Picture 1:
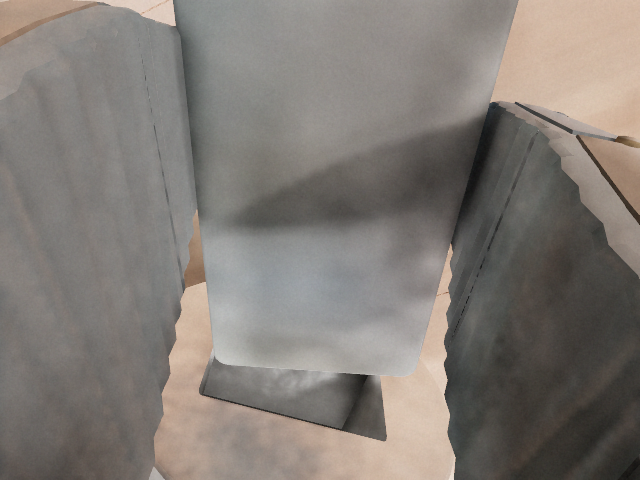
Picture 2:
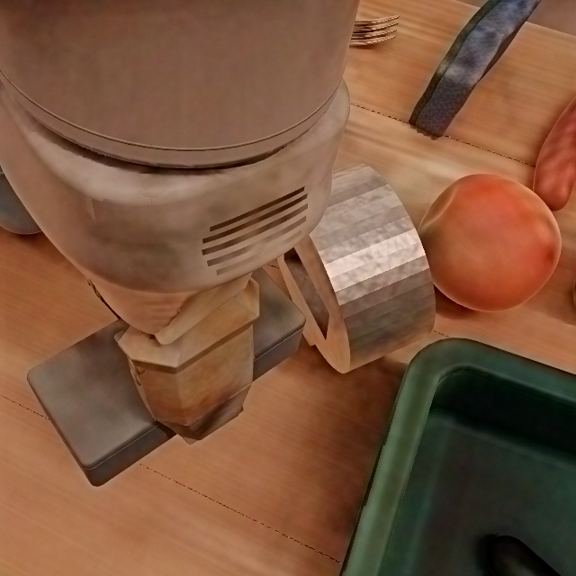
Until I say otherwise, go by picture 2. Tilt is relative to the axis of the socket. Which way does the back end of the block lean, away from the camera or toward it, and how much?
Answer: Toward the camera, 15 degrees.
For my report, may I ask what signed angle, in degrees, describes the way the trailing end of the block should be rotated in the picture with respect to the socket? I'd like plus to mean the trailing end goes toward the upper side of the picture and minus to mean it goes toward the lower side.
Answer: +9°
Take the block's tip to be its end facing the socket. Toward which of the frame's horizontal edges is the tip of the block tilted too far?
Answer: Toward the top edge
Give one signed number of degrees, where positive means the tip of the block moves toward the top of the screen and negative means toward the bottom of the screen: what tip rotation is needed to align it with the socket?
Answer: -9
